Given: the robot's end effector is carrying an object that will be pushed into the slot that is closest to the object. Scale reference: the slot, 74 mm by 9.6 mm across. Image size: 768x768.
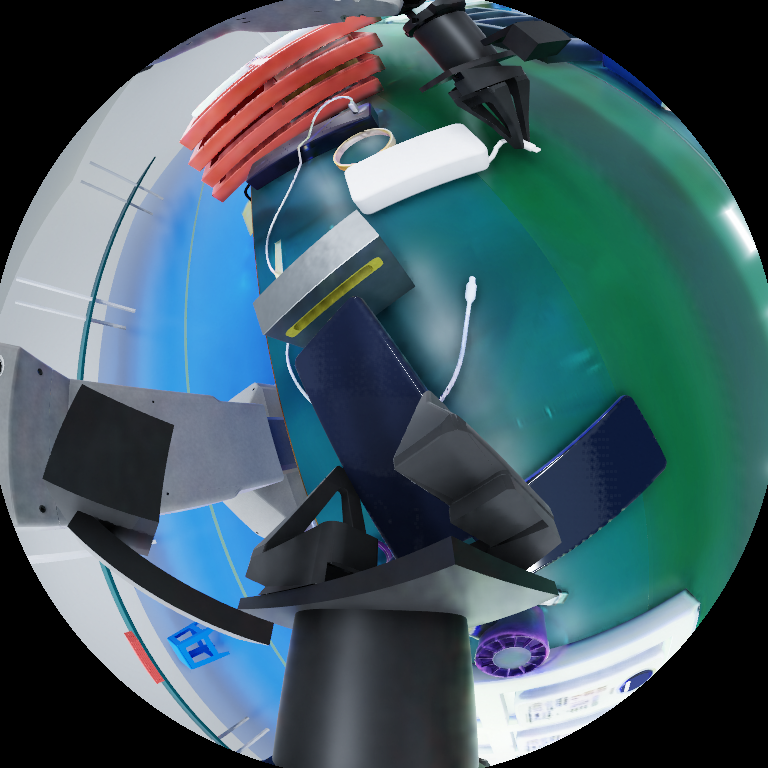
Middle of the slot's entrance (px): [331, 298]
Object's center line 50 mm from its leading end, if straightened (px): [353, 387]
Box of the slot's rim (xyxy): [294, 265, 372, 329]
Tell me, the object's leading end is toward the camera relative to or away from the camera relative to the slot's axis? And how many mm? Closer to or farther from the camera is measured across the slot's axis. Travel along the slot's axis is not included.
Away, 9 mm
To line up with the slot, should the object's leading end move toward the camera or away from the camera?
Toward
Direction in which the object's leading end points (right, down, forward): [-0.49, -0.78, 0.39]
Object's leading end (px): [323, 329]
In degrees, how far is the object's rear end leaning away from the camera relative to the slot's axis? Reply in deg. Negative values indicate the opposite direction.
-6
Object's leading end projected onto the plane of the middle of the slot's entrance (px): [316, 314]
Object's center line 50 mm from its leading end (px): [354, 383]
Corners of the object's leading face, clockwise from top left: [351, 293], [358, 297], [301, 360], [293, 359]
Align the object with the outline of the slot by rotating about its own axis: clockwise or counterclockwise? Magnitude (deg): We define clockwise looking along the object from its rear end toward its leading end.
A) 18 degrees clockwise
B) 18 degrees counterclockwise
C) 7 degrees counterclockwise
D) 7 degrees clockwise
D
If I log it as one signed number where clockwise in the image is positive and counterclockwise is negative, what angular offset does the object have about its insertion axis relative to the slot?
-7°
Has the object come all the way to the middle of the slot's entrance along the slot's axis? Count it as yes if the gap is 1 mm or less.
No
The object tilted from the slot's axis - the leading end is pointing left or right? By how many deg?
Left, 2 degrees
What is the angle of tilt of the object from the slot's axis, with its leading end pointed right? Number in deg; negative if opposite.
-2
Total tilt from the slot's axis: 6 degrees
